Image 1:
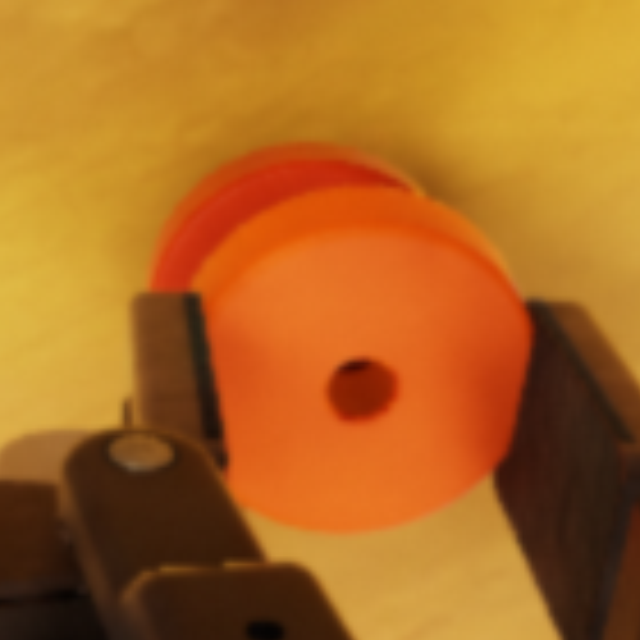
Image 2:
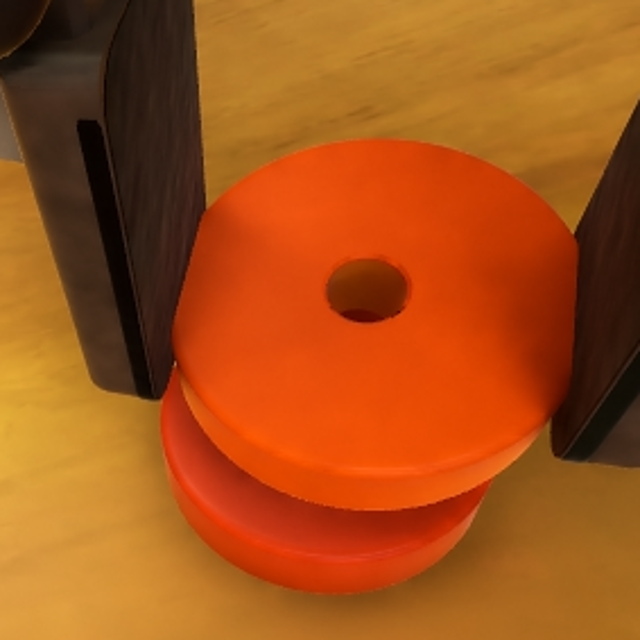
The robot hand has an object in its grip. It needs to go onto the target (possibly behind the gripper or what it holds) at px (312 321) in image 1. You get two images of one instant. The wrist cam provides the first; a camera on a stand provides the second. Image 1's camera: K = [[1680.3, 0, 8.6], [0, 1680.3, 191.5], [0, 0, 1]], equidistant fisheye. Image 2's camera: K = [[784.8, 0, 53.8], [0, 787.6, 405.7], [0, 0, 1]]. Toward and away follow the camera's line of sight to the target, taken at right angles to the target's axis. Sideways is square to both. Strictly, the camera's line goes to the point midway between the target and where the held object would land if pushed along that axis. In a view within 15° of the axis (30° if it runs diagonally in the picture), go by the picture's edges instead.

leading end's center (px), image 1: (348, 341)
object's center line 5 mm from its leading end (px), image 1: (355, 366)
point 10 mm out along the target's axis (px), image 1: (324, 355)
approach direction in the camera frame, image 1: [0.05, -0.27, 0.96]
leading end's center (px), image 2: (356, 340)
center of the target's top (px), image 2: (321, 409)
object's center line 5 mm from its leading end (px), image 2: (361, 314)
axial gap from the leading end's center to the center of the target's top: 10 mm
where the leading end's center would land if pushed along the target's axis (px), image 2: (346, 399)
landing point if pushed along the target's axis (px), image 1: (335, 307)
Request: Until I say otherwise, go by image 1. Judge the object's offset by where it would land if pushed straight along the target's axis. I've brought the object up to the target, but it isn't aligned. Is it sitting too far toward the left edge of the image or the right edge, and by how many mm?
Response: The right edge, 3 mm
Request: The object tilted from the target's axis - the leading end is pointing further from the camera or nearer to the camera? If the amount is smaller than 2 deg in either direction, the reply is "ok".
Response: nearer
